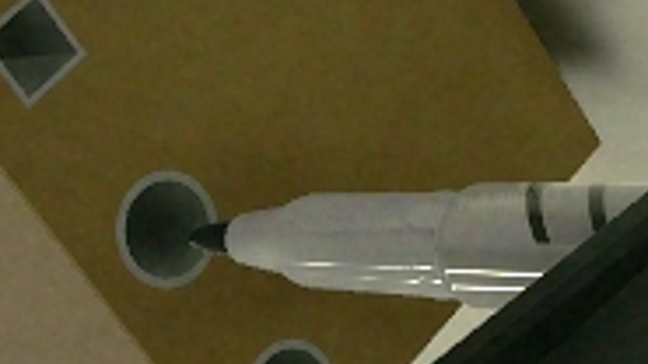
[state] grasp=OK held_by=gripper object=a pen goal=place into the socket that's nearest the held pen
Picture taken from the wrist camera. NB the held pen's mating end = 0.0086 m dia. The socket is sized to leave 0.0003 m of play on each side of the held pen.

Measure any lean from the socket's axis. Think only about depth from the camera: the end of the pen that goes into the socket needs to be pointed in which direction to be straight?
Away from the camera
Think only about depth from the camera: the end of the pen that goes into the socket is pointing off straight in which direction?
Toward the camera
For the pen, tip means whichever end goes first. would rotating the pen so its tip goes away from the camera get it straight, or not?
yes
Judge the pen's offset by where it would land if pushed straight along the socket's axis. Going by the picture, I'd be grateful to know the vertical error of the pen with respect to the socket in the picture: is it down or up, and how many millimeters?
Down, 0.6 mm
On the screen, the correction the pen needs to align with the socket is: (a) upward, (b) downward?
(a) upward
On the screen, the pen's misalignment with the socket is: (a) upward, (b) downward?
(b) downward
